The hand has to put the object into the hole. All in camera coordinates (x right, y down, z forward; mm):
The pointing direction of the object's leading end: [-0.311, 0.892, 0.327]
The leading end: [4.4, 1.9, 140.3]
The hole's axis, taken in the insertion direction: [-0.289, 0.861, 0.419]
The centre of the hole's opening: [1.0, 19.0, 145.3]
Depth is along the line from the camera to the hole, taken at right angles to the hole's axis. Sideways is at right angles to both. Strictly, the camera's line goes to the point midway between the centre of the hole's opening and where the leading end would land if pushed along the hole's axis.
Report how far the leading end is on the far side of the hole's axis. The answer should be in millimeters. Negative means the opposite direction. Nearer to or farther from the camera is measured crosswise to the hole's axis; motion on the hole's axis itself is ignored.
2.6
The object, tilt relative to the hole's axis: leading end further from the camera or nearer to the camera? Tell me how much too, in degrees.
5.7 degrees nearer
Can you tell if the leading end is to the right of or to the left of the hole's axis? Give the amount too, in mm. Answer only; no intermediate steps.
2.4 mm left
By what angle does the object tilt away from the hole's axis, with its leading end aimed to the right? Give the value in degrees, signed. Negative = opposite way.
-0.4
